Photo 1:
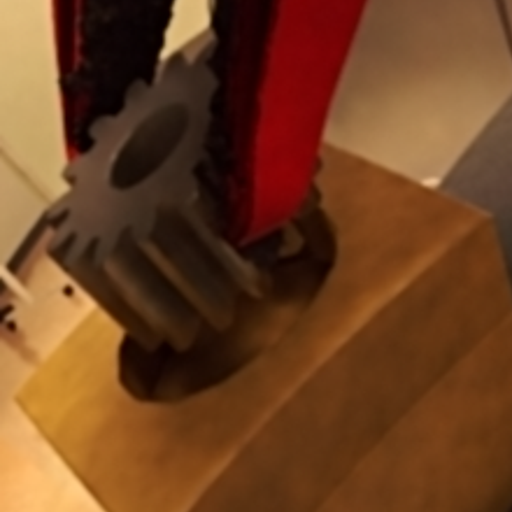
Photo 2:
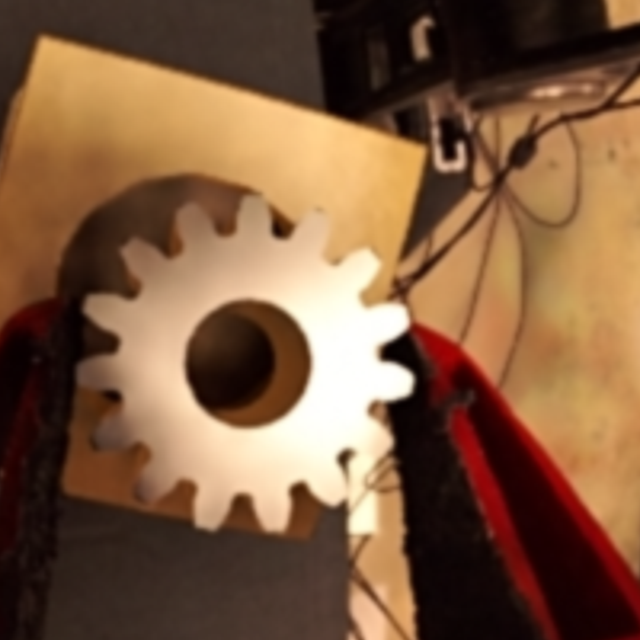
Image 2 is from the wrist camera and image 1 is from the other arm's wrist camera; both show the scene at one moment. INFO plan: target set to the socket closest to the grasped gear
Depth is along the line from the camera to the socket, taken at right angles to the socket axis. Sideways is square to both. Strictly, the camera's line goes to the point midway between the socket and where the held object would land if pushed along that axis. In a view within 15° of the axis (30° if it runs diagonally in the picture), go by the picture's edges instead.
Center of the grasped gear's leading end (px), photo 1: (218, 237)
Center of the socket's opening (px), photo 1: (223, 295)
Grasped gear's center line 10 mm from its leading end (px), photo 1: (191, 203)
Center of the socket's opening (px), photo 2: (187, 312)
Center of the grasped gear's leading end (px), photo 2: (226, 362)
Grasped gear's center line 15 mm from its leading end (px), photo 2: (238, 363)
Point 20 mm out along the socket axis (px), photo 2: (204, 337)
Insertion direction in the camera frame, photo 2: [-0.08, -0.05, 1.00]
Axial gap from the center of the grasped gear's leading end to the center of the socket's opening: 5.4 mm
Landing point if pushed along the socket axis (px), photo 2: (221, 354)
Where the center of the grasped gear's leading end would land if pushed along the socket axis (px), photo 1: (230, 261)
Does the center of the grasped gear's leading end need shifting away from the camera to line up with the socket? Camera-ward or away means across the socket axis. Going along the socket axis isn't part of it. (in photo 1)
No
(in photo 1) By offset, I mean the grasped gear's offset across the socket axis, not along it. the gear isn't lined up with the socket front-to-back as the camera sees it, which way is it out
back, away from the camera
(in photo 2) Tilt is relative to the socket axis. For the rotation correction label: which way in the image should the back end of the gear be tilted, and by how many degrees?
Right, 3.1°
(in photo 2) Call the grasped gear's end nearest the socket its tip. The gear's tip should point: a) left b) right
a
